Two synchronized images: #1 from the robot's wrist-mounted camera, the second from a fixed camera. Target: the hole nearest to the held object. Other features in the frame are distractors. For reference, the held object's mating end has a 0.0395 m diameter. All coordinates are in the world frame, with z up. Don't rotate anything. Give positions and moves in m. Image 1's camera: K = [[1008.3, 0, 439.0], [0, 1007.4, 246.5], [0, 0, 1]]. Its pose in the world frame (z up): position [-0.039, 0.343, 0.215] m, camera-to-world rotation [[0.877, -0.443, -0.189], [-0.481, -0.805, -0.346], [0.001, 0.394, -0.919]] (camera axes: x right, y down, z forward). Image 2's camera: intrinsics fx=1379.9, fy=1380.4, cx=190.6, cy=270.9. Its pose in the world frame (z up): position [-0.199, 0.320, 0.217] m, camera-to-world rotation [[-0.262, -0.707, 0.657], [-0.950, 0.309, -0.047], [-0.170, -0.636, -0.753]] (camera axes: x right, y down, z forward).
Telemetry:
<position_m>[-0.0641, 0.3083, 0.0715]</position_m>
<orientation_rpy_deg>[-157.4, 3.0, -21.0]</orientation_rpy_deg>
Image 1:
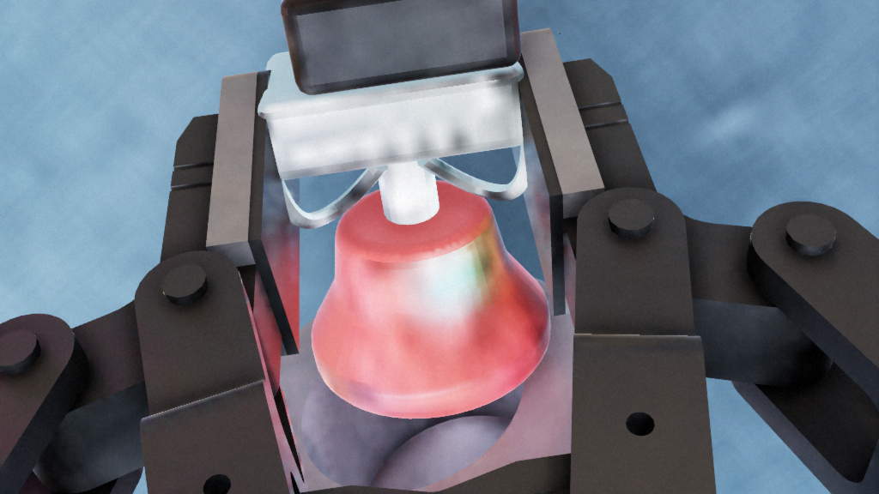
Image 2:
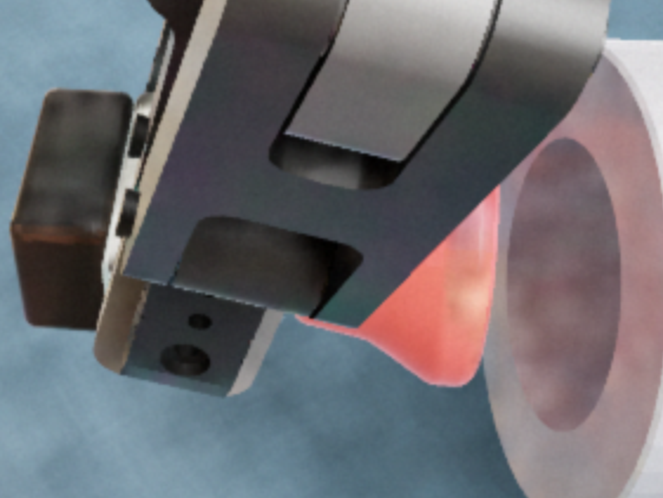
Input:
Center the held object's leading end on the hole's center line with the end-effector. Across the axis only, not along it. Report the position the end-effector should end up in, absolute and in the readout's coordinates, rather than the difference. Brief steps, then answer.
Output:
Now at [-0.0641, 0.3083, 0.0715]
Move by [-0.0071, 0.0013, 0.0004]
x: -0.0641 - 0.0071 = -0.0712
y: 0.3083 + 0.0013 = 0.3096
z: 0.0715 + 0.0004 = 0.0719
Final answer: [-0.0712, 0.3096, 0.0719]
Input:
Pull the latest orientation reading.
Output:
[-157.4, 3.0, -21.0]
